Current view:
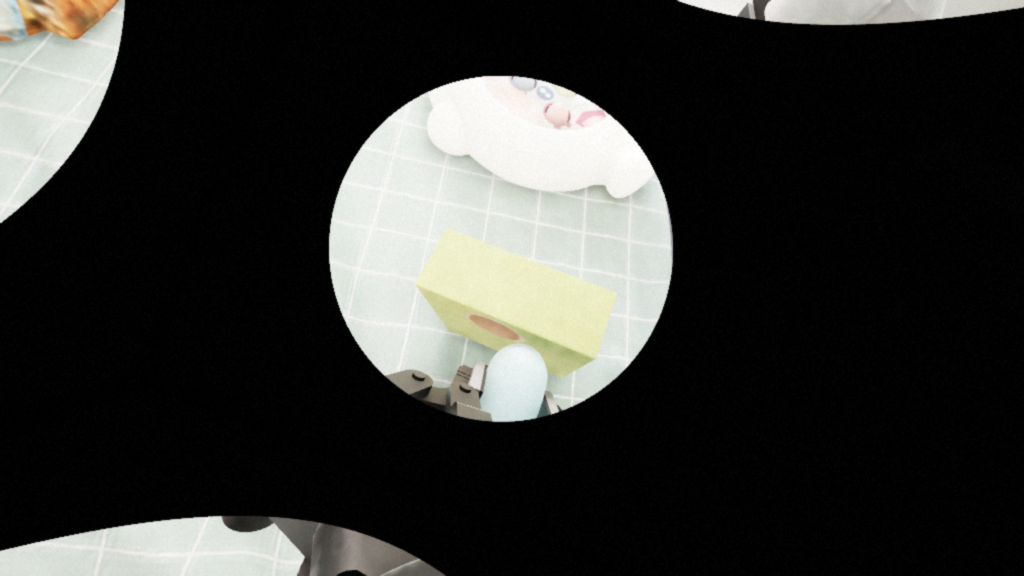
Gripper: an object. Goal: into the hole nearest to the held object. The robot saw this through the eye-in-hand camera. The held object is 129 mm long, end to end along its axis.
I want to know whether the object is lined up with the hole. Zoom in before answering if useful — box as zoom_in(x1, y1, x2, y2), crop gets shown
zoom_in(380, 250, 630, 500)
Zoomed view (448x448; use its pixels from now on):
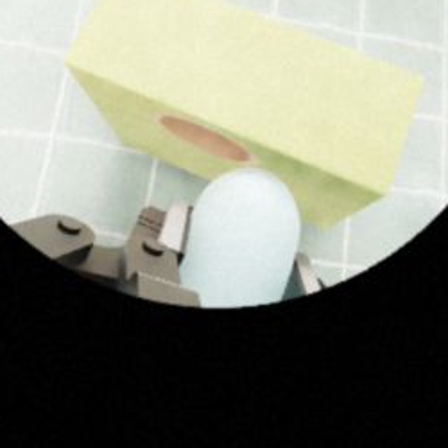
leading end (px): (264, 171)
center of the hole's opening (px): (204, 139)
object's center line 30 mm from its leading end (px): (229, 272)
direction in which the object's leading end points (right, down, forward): [0.34, -0.85, 0.40]
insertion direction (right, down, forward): [0.39, -0.86, 0.34]
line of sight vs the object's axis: 75 degrees
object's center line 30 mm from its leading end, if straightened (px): (224, 270)
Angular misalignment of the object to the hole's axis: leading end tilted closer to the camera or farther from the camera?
farther
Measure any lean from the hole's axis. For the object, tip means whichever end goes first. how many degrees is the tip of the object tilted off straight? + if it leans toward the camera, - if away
-4°
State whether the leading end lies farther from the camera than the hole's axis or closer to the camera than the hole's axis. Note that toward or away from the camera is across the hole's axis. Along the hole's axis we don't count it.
closer
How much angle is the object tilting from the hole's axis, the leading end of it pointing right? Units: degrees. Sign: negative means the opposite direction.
-2
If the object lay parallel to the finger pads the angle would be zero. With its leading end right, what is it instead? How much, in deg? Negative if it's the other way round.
-1
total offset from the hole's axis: 23.5 mm
